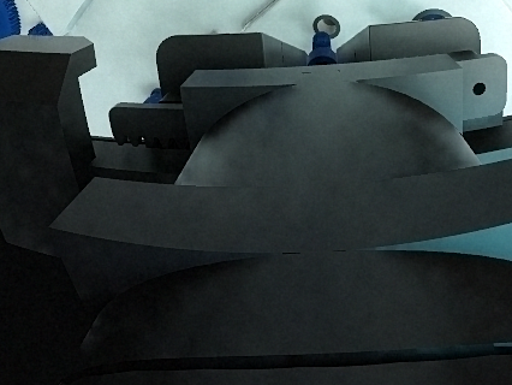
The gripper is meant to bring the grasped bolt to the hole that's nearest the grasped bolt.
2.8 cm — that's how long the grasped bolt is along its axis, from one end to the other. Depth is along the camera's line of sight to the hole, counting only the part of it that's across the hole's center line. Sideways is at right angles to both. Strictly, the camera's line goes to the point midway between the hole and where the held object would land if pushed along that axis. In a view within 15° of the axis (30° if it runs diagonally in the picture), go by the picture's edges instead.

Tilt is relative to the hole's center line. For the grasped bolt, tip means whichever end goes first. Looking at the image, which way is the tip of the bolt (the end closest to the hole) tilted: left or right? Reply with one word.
left
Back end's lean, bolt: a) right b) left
a
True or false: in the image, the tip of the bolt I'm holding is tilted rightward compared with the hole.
False
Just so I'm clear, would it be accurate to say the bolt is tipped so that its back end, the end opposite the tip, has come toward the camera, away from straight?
Yes
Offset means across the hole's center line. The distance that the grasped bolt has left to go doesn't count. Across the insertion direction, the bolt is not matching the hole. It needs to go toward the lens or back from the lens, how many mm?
Toward the lens, 2.8 mm.
